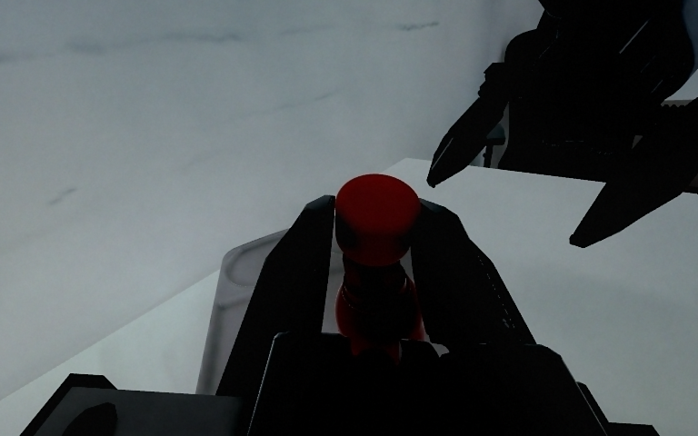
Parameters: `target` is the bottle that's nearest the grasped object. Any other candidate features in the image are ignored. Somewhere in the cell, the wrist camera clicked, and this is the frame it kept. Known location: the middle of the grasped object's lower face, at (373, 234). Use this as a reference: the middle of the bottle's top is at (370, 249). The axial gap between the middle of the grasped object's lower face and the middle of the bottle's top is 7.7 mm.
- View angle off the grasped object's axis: 38°
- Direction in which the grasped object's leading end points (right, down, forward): [-0.03, 0.65, 0.76]
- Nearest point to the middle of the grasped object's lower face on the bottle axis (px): (368, 234)
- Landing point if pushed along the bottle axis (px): (375, 249)

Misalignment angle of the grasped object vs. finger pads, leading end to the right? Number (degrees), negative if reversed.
-1

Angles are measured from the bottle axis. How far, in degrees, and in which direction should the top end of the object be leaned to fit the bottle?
10° to the left

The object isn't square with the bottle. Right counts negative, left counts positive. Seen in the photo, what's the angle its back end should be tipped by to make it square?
10°

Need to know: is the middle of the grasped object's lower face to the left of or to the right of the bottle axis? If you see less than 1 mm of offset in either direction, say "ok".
Right

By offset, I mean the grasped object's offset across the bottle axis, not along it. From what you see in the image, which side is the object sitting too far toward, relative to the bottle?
The right

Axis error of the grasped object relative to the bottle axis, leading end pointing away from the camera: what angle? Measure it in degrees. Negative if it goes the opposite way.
19

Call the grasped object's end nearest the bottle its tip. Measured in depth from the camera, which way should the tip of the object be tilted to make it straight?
Toward the camera
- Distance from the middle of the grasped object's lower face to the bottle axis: 1.8 mm
